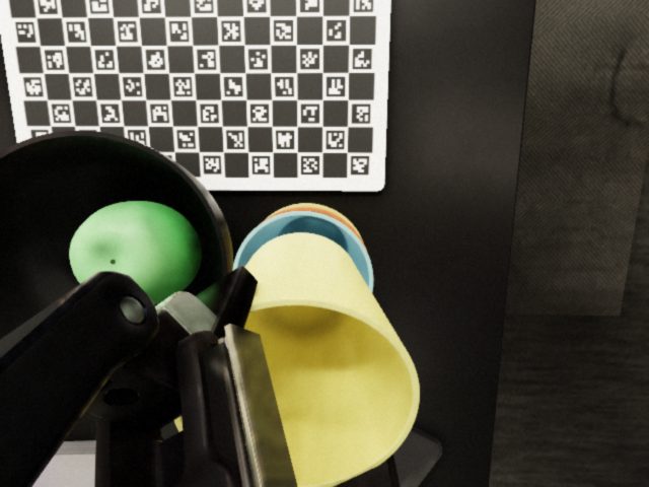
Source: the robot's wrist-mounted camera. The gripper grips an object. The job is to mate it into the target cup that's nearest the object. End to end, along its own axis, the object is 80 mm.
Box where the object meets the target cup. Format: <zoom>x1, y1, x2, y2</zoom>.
<zoom>170, 140, 490, 460</zoom>
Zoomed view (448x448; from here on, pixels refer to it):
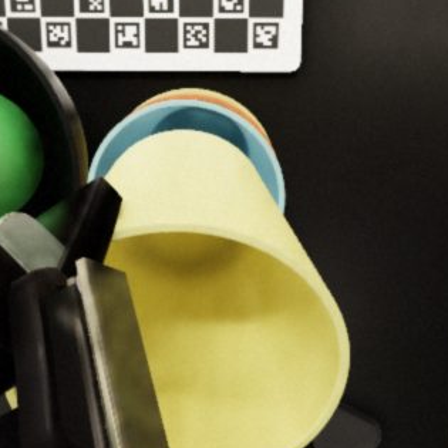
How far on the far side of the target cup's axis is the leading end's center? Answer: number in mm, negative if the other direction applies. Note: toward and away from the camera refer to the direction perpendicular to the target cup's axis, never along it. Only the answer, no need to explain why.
-3
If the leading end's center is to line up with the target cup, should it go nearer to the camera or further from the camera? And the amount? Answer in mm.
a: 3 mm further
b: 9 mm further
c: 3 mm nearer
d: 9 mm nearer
a
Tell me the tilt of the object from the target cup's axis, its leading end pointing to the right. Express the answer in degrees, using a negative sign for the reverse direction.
-7
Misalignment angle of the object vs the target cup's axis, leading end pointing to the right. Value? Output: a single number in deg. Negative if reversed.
-7
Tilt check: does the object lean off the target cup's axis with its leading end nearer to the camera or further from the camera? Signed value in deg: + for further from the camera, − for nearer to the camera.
-9
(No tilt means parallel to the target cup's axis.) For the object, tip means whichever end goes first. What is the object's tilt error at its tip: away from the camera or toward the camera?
The tip is off by 9° toward the camera.
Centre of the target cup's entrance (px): (185, 198)
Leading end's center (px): (184, 202)
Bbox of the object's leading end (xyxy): [104, 129, 262, 269]
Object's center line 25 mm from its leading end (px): (182, 240)
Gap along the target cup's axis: 15 mm
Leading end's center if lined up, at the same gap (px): (181, 211)
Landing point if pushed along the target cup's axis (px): (187, 190)
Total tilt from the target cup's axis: 11 deg
